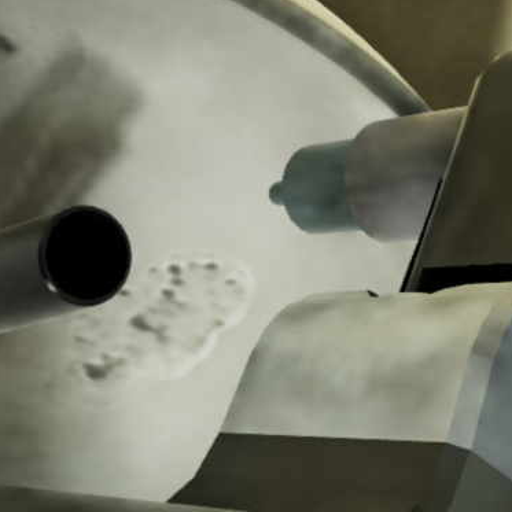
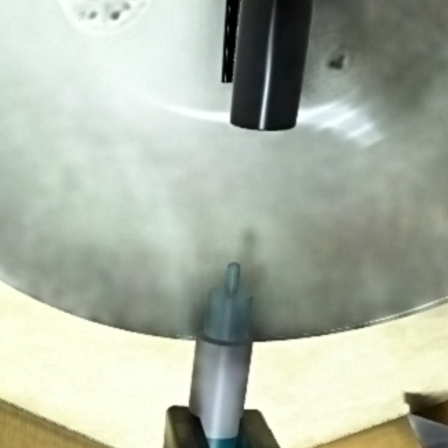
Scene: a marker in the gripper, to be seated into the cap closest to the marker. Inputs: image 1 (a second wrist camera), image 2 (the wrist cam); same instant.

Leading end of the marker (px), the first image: (272, 194)
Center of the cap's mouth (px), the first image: (88, 254)
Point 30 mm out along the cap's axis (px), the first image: (264, 198)
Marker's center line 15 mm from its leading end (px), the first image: (375, 182)
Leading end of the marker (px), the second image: (234, 261)
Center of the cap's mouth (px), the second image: (262, 124)
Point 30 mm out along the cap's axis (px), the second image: (244, 273)
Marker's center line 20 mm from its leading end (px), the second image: (223, 351)
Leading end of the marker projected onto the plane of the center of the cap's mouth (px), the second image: (249, 122)
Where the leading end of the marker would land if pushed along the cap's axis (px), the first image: (109, 246)
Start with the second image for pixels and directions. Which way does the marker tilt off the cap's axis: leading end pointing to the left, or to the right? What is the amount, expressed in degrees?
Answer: 1 deg right
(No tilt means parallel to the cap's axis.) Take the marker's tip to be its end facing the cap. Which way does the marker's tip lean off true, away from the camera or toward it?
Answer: Away
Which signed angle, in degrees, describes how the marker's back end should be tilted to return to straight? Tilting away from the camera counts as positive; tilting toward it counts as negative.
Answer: +9°
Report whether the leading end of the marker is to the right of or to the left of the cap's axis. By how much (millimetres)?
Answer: 2.3 mm left
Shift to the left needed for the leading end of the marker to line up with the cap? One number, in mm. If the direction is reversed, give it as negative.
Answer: -2.3
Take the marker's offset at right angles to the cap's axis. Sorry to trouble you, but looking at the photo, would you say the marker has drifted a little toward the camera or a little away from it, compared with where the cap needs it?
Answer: away
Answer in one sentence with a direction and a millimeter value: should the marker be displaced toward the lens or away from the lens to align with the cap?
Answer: It should be displaced 1.8 mm toward the lens.
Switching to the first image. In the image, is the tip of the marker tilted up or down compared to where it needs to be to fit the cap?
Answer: up
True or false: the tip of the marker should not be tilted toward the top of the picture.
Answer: True
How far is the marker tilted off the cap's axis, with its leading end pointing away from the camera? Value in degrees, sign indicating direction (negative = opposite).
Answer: +4
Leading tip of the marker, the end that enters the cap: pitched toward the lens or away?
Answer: Away
